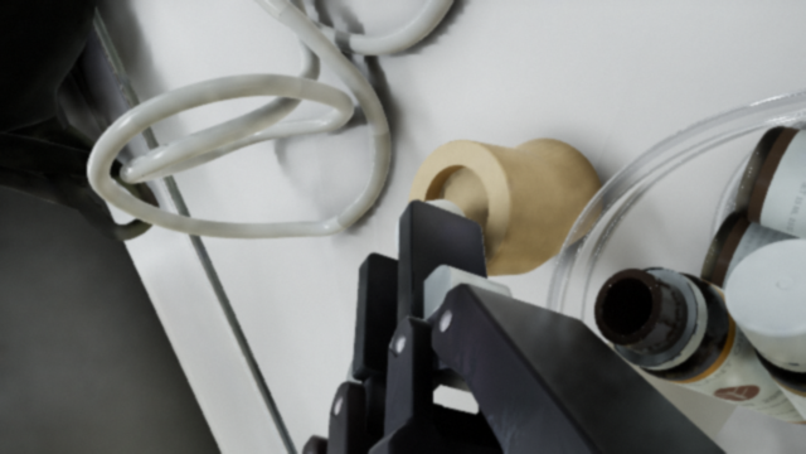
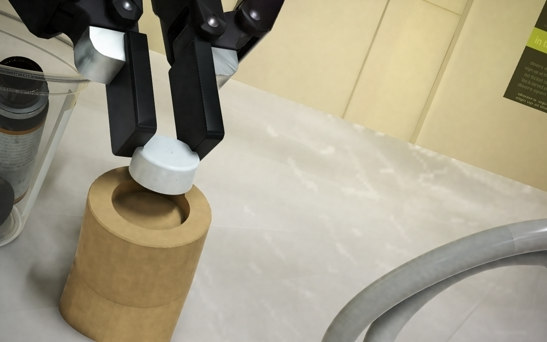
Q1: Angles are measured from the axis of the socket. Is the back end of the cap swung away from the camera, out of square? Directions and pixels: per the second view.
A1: Yes
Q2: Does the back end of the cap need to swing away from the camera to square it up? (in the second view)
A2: No
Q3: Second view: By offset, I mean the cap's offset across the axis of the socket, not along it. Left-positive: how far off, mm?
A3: -0.8 mm
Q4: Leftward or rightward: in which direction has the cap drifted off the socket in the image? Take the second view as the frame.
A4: Rightward
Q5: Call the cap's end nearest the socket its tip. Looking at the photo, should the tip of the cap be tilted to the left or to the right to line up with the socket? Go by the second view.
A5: To the right.
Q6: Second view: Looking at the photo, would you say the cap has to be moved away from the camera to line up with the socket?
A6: No
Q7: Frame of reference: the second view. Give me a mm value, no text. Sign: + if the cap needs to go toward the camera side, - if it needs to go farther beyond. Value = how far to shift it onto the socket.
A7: 8.4
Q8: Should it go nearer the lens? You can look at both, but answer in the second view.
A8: Yes
